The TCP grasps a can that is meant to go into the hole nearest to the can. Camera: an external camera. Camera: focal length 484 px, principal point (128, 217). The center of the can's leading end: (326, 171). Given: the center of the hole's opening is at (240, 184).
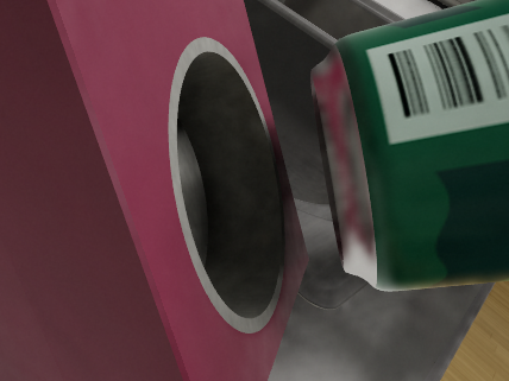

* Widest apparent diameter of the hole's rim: 270 px
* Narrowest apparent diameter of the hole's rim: 95 px
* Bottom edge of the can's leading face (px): (343, 272)
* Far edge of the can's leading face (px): (323, 171)
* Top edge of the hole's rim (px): (217, 53)
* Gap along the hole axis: 16.7 mm
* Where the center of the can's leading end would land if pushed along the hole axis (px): (257, 183)
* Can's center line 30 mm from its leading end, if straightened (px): (480, 144)

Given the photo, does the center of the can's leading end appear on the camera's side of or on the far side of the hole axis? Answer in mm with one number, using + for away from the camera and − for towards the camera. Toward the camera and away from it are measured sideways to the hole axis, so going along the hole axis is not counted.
13.1

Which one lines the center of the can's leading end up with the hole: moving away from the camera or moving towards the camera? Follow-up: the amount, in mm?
Towards, 13.1 mm

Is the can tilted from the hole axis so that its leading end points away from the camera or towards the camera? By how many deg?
Towards, 12 deg

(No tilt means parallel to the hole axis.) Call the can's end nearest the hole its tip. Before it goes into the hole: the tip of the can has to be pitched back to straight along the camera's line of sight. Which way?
Away from the lens
